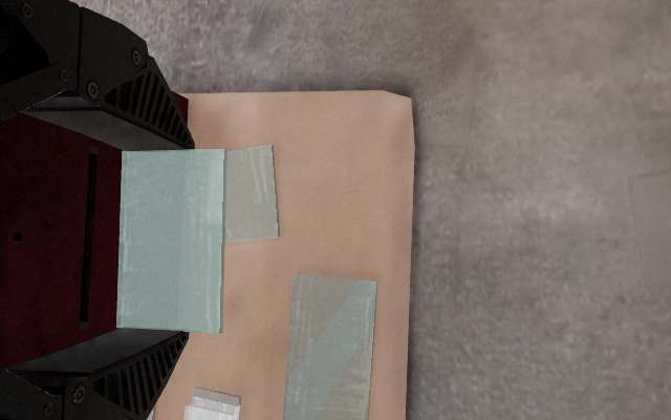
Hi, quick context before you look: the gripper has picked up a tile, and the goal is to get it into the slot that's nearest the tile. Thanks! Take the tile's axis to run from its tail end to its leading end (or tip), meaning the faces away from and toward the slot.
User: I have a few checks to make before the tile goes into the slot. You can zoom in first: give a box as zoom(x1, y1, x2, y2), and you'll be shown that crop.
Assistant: zoom(0, 50, 370, 420)
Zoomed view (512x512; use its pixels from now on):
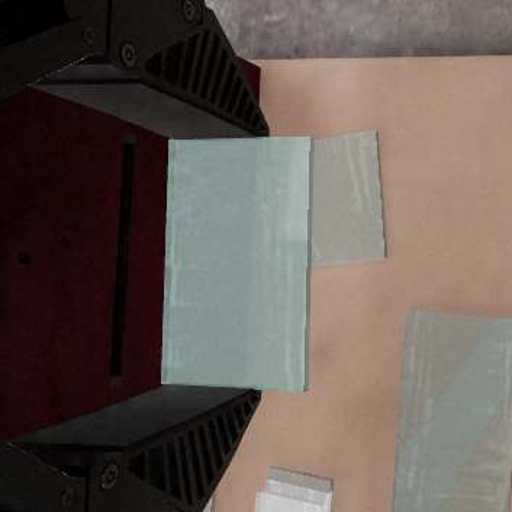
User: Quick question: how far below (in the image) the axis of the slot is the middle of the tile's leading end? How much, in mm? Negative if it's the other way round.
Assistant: 0
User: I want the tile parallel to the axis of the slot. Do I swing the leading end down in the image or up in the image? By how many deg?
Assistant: Up, 1°
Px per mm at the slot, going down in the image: 3.2
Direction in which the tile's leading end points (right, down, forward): [-0.98, -0.01, 0.19]
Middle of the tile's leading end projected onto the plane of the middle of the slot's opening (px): [108, 258]
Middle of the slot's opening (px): [122, 258]
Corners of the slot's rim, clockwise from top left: [123, 141], [135, 143], [121, 375], [109, 378]
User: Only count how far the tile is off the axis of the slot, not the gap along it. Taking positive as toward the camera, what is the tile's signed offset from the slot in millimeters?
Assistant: +6 mm
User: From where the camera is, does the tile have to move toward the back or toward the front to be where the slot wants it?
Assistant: back
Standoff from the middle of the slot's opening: 22 mm
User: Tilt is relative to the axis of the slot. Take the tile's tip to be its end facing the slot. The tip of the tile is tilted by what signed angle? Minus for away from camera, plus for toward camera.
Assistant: +6°
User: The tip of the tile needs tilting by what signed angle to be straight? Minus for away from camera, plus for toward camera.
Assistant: -6°
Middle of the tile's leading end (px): [168, 260]
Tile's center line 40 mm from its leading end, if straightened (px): [287, 265]
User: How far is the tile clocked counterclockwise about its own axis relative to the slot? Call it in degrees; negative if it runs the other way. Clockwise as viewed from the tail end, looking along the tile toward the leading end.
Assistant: 1
